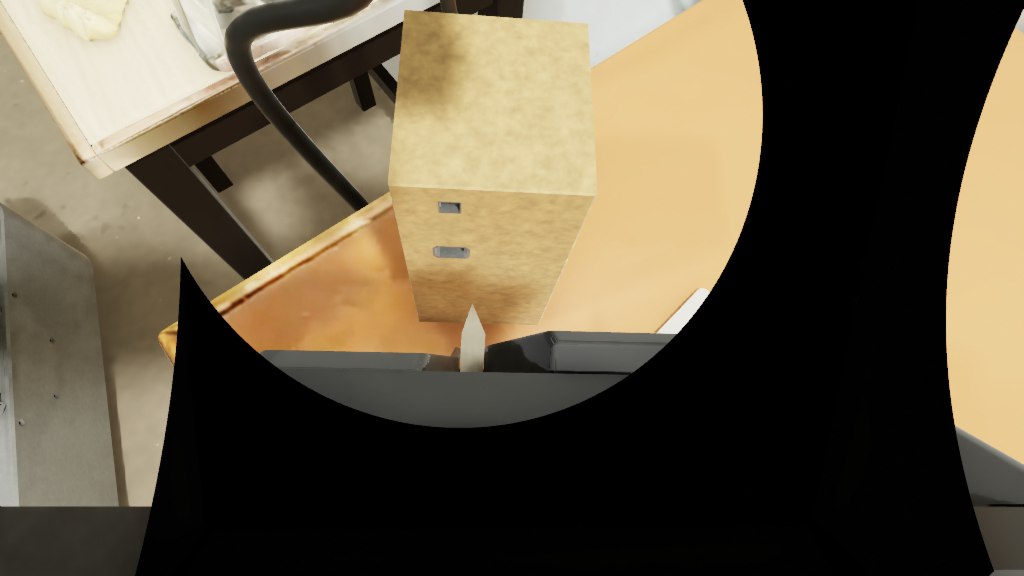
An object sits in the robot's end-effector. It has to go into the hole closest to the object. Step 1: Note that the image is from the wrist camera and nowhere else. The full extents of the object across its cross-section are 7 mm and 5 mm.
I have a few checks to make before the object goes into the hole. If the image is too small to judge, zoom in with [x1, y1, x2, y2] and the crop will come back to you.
[380, 230, 560, 410]
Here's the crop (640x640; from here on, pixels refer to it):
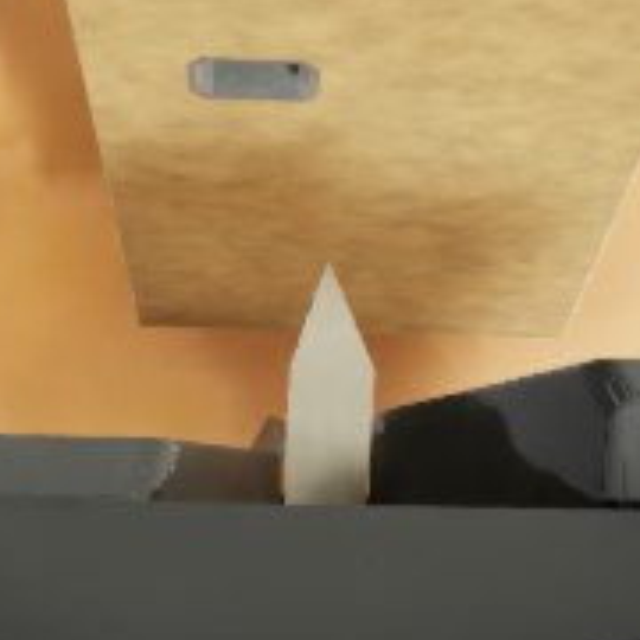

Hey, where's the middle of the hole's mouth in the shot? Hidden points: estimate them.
(253, 80)

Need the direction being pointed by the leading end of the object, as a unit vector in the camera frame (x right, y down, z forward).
[0.00, -0.94, 0.35]

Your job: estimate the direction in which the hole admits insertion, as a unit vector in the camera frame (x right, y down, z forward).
[0.00, -0.93, 0.36]

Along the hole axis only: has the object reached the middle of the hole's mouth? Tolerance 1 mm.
No

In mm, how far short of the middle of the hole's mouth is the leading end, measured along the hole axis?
12.7 mm

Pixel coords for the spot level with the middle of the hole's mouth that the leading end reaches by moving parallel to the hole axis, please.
(333, 100)

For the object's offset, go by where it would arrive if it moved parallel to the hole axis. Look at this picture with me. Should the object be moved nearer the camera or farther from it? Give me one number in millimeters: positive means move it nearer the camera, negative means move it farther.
+3.0 mm

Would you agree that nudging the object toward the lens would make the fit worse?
No

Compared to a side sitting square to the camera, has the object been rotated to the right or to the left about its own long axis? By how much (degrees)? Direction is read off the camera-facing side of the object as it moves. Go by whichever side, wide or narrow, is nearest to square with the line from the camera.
9 degrees right

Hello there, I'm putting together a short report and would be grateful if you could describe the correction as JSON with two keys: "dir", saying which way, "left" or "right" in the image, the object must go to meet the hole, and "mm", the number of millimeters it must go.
{"dir": "left", "mm": 5.9}

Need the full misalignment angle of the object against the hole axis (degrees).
0
